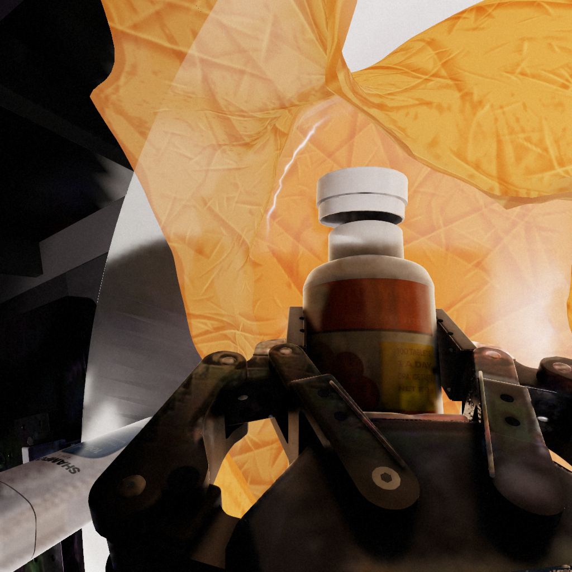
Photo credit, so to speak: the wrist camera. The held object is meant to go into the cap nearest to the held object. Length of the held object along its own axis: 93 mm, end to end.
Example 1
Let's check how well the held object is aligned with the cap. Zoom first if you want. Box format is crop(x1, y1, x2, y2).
crop(190, 180, 490, 480)
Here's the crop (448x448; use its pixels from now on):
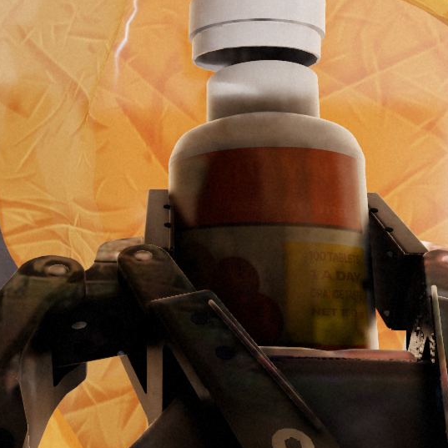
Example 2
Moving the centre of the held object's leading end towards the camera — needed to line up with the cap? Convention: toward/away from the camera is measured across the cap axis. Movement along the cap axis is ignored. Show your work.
Leading end at (261,83), cap at (254,61)
Gap along the axis ≈ 5.8 mm
Pushed straight in, it lands at (261,64)
Its miss has a component of 3.3 px away from the camera
Scale that way ≈ 0.76 px/mm
Offset = 3.3 / 0.76 = 4.3 mm
Answer: Yes
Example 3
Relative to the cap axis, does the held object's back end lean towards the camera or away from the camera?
Towards
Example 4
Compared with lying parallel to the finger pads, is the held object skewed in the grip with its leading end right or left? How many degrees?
1° right
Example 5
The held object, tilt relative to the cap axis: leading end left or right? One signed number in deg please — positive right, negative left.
-2
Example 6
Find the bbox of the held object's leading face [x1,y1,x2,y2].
[206, 60, 317, 103]
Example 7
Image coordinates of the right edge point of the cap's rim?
(317,60)
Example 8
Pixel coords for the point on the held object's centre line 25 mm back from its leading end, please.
(263,163)
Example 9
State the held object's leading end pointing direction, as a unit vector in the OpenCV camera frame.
[0.03, -0.96, 0.27]
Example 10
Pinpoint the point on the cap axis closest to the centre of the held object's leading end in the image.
(254,81)
